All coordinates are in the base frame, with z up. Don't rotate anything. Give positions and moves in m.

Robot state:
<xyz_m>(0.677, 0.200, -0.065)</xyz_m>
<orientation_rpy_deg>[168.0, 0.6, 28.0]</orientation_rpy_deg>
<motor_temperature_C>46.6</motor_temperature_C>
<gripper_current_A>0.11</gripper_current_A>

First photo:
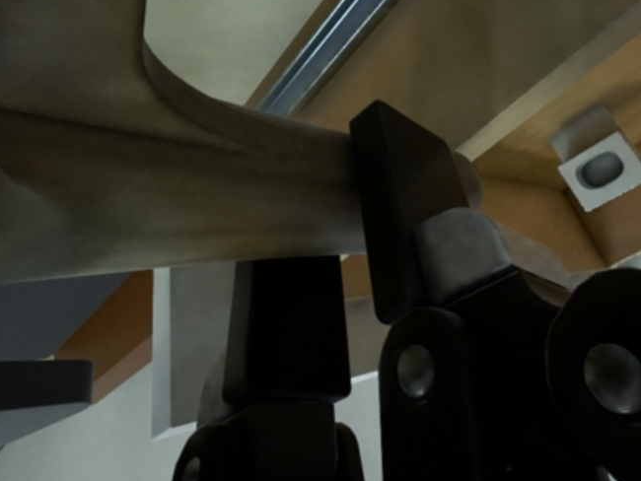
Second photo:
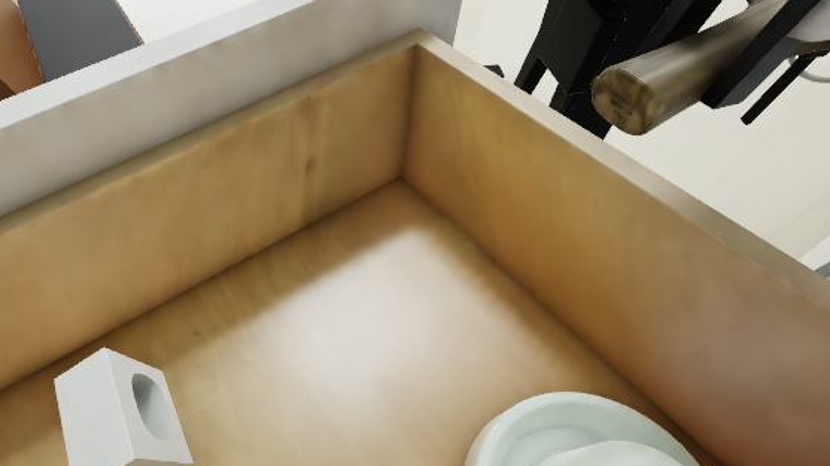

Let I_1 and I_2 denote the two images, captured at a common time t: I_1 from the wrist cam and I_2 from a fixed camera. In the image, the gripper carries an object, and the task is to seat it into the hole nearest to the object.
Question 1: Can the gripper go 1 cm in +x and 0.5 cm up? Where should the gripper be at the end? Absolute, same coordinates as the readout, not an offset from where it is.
(0.687, 0.200, -0.060)
